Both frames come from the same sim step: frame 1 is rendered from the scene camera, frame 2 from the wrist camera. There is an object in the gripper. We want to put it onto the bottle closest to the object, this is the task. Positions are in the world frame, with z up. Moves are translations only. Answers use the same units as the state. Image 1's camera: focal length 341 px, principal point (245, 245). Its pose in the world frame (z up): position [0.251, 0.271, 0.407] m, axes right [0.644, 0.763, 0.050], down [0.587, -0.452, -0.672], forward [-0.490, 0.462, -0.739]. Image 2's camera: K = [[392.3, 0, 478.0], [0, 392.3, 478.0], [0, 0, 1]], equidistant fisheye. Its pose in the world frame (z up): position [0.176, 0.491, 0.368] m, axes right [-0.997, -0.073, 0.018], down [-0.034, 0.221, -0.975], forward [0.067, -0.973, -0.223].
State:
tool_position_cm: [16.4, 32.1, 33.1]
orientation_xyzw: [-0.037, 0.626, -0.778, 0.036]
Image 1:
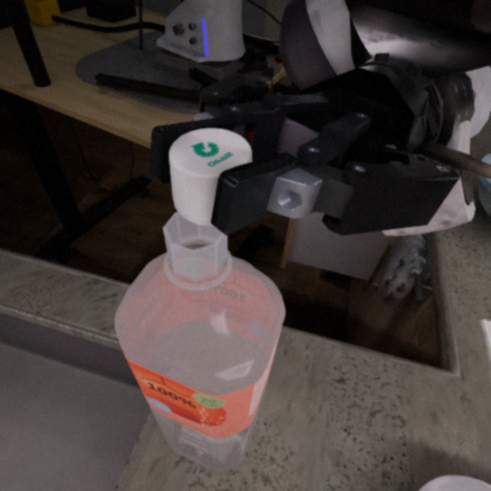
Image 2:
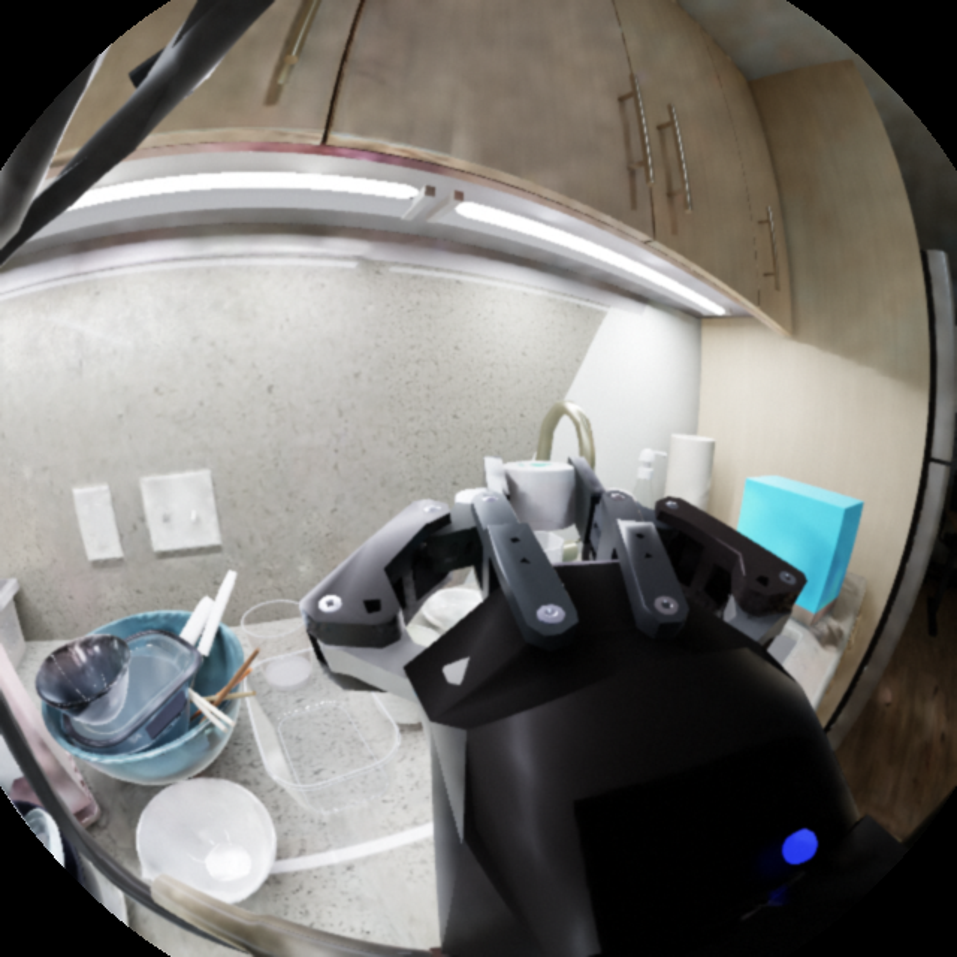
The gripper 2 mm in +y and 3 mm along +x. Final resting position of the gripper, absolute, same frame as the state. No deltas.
[16.7, 32.3, 33.1]

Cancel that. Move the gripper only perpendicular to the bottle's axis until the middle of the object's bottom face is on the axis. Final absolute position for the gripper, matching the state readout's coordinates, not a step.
[16.3, 31.2, 33.1]
